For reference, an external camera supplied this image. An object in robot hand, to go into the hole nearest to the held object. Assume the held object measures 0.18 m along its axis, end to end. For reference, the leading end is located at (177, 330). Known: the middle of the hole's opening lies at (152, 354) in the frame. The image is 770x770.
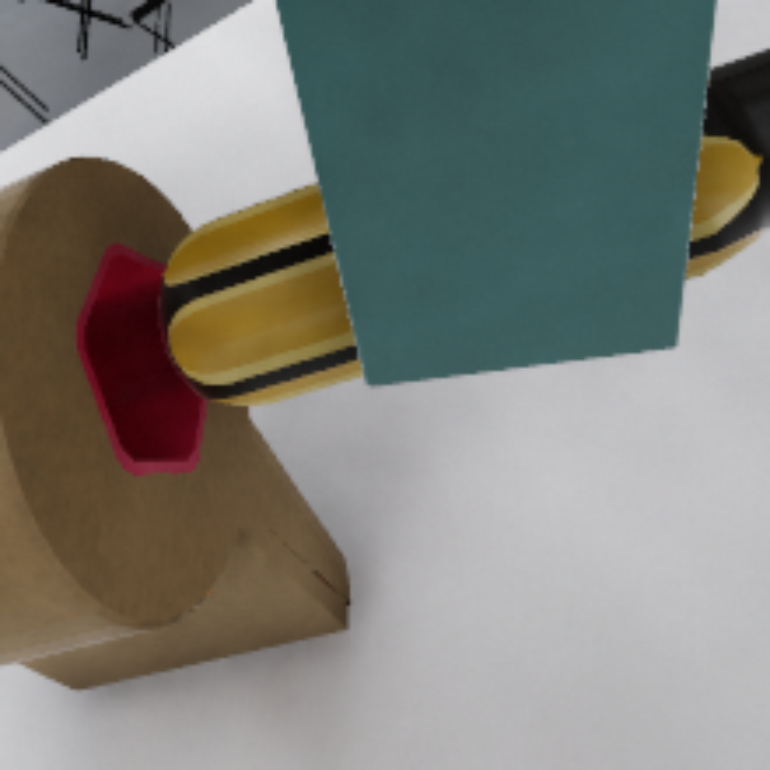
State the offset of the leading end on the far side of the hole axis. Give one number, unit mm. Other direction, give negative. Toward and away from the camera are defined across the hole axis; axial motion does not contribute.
-1.3
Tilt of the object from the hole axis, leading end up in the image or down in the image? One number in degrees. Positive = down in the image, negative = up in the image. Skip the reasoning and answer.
-1
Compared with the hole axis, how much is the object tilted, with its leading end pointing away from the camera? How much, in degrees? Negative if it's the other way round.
-1
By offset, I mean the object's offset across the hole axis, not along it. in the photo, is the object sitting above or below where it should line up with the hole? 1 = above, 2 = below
1
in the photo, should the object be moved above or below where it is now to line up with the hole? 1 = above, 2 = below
2
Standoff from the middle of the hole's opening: 4.5 mm
